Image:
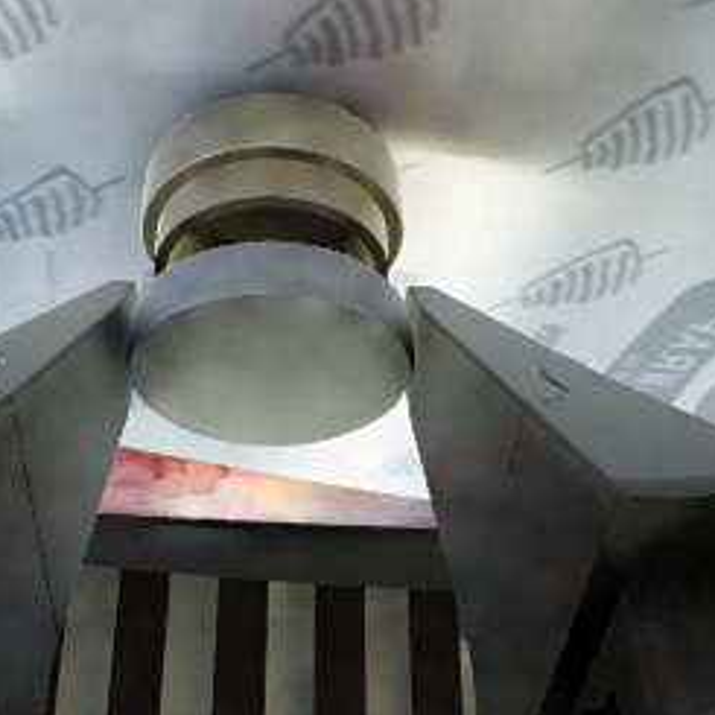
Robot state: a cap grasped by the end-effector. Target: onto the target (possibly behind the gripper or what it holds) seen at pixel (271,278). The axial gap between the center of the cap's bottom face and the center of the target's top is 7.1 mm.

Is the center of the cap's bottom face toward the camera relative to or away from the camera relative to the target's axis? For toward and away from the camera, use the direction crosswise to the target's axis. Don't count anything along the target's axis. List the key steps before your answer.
Leading end at (270, 330), target at (271, 278)
Gap along the axis ≈ 7.1 mm
Pushed straight on, it lands at (271, 290)
Its miss has a component of 12.4 px away from the camera
Scale that way ≈ 4.35 px/mm
Offset = 12.4 / 4.35 = 2.9 mm
=> Away

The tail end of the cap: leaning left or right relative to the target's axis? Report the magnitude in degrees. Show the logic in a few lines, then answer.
Leading end at (270, 330)
10 mm back along its center line: (269, 391)
If it were straight, that would be at (269, 391)
The difference has a component of 0.3 px right
At about 7.46 px/mm, that's 0.3 / 7.46 = 0.0 mm
Its tail end leans asin(0.0 / 10) = 0° that way
=> 0°

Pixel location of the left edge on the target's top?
(152, 275)

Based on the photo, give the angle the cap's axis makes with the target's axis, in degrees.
1°
